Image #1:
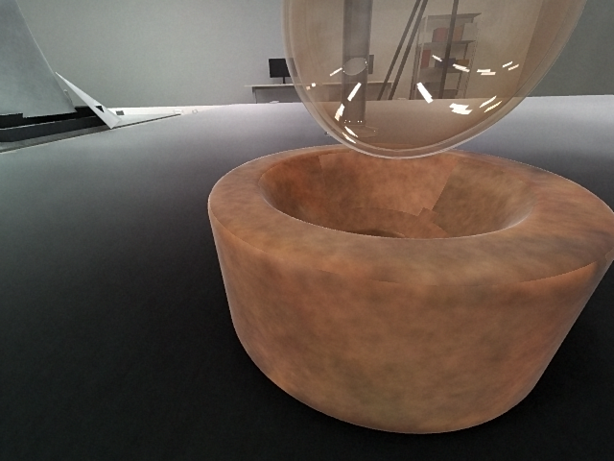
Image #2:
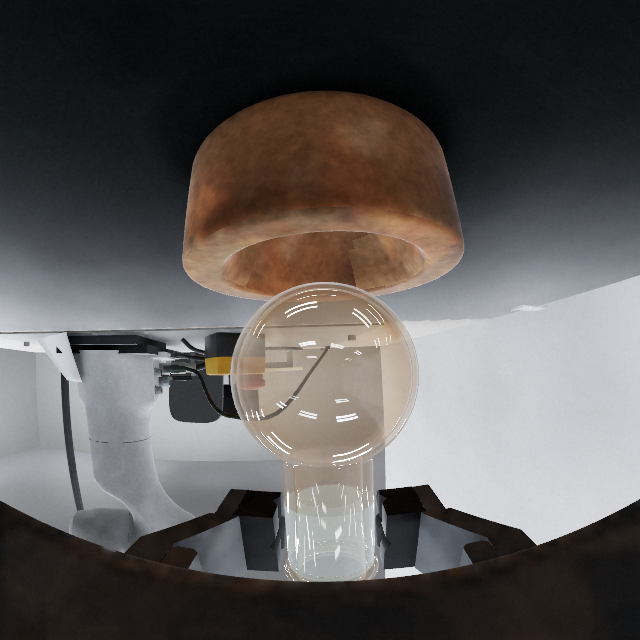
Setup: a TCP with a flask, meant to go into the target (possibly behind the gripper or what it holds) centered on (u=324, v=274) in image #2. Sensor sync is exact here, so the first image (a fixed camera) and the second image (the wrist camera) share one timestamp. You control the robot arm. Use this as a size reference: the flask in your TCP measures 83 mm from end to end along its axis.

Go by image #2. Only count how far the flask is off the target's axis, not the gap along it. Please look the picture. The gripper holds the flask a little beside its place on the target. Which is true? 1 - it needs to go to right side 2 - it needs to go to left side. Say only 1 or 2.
1

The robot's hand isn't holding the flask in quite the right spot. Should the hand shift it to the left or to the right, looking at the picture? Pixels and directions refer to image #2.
It should shift it to the right.

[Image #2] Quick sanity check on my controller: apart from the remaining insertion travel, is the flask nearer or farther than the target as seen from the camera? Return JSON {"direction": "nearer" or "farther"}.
{"direction": "nearer"}
